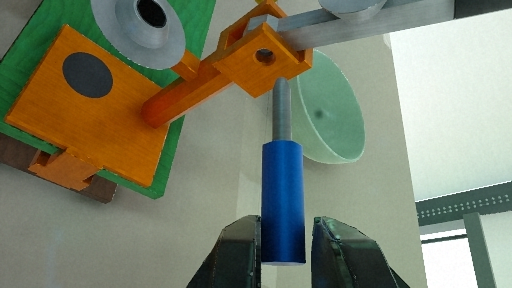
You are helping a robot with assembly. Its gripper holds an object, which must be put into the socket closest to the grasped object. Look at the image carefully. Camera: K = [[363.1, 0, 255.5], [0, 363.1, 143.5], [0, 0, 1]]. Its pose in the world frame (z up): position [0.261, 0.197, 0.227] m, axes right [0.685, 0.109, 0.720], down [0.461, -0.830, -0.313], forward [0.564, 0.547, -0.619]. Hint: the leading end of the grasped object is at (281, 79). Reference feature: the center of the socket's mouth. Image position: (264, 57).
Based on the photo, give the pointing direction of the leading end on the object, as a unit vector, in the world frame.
[-0.19, 0.98, 0.07]

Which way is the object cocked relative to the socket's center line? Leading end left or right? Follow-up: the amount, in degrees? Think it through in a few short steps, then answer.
Leading end at (281, 79)
50 mm back along its center line: (282, 232)
If it were straight, that would be at (265, 222)
The difference has a component of 19.8 px right
At about 3.73 px/mm, that's 19.8 / 3.73 = 5.3 mm
Its back end leans asin(5.3 / 50) = 6° that way, so its leading end points left
Answer: 6° left

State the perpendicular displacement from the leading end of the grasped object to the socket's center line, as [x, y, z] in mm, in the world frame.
[-4.4, 0.1, -5.3]

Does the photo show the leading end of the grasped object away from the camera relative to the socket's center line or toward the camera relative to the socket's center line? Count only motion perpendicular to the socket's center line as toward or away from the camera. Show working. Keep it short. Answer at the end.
Leading end at (281, 79), socket at (264, 57)
Gap along the axis ≈ 10.1 mm
Pushed straight in, it lands at (283, 58)
Its miss has a component of 1.8 px toward the camera
Scale that way ≈ 2.13 px/mm
Offset = 1.8 / 2.13 = 0.8 mm
Answer: toward

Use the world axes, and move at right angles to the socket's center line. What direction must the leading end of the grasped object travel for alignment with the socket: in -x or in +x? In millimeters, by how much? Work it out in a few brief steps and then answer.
Move right ≈ -6.8 mm, along [0.73, -0.01, 0.68]
Move away from the camera ≈ 0.9 mm, along [0.68, 0.01, -0.73]
x: -6.8 × 0.73 + 0.9 × 0.68 = -4.4 mm
Answer: 4.4 mm -x

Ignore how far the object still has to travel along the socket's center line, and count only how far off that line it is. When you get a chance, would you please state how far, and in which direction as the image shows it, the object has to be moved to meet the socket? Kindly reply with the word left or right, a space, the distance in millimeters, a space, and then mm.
left 6.8 mm

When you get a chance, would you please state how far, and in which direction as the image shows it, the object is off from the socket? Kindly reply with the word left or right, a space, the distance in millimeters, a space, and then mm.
right 6.8 mm

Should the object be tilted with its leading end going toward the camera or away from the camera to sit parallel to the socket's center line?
away

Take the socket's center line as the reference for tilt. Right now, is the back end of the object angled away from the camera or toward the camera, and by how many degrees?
Away from the camera, 10 degrees
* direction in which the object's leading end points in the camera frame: [0.02, -0.92, 0.39]
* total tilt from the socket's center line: 11°
